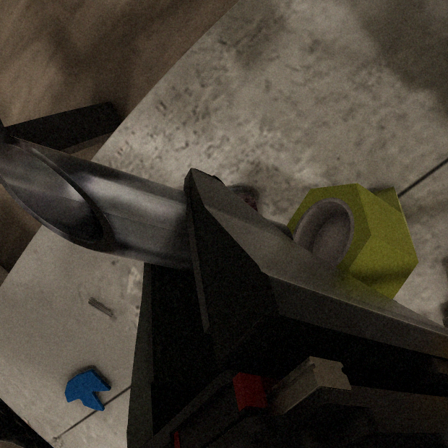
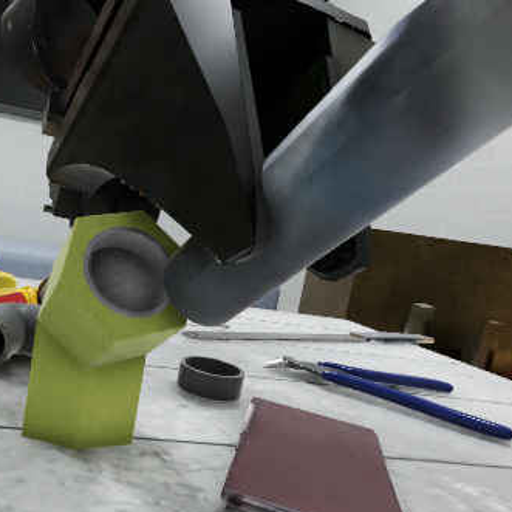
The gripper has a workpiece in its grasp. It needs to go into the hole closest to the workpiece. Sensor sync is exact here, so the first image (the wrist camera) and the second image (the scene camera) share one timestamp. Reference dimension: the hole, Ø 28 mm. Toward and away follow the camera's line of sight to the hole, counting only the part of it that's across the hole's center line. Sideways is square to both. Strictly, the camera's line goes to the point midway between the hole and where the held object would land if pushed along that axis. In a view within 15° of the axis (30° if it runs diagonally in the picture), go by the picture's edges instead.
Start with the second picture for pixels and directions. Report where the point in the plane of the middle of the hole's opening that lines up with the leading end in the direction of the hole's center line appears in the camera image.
(191, 295)

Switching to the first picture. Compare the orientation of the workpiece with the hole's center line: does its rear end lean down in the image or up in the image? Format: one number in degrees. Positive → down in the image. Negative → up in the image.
+6

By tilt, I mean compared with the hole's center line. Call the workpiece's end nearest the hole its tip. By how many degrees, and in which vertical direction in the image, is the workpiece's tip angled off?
6° up

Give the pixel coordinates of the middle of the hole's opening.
(320, 236)

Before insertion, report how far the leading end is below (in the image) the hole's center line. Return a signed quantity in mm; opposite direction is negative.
+14

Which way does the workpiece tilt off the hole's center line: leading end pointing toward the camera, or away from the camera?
Away

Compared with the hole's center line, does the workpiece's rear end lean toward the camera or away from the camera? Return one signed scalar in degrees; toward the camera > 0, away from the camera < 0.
+2

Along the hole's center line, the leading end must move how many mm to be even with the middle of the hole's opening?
6 mm

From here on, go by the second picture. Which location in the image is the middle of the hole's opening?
(131, 270)

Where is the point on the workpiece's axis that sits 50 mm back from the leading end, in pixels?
(320, 185)

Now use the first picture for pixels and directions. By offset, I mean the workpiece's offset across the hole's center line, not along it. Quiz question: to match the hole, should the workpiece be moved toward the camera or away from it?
Toward it

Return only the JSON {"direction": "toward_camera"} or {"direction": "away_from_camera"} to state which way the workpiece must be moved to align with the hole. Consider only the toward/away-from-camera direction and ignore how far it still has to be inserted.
{"direction": "toward_camera"}

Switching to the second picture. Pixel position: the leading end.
(199, 288)

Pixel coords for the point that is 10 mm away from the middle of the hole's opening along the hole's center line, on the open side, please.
(143, 255)

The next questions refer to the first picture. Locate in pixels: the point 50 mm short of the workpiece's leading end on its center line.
(157, 224)

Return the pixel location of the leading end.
(271, 254)

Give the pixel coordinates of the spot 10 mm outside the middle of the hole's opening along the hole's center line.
(302, 227)

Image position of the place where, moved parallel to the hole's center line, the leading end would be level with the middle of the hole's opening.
(281, 258)

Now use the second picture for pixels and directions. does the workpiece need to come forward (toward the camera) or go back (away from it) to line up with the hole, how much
forward, 9 mm

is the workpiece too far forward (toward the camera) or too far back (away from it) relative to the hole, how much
too far back, 9 mm
